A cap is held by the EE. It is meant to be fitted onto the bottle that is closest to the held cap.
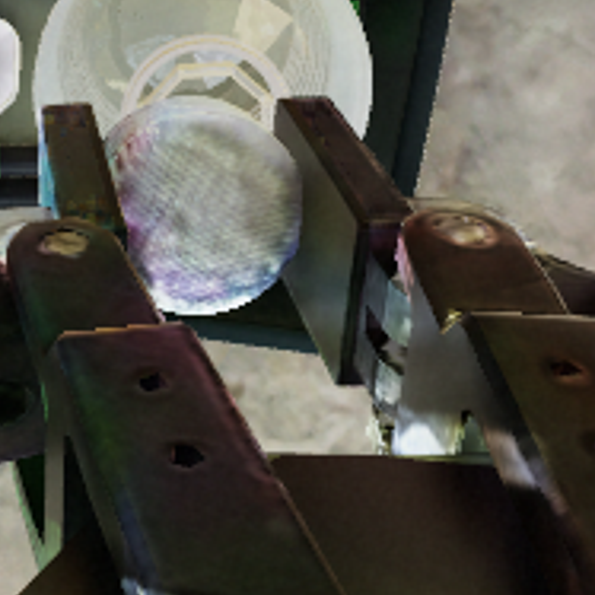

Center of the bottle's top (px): (208, 132)
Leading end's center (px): (184, 195)
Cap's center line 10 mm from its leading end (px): (200, 215)
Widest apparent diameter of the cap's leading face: 207 px
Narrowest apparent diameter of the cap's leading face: 195 px
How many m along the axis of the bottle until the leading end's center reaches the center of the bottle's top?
Hard to tell from nearly end-on: roughly 0.0220 to 0.0420 m. A side view would help.
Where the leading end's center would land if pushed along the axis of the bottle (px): (180, 150)
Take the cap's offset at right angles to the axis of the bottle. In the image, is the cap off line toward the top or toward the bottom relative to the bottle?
Toward the bottom
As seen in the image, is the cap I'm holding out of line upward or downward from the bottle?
downward
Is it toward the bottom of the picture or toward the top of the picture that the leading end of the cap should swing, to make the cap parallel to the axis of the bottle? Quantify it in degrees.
Down, 2°
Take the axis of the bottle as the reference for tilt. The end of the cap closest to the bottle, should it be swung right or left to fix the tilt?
It should be swung right.
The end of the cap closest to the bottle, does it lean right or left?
It leans left.
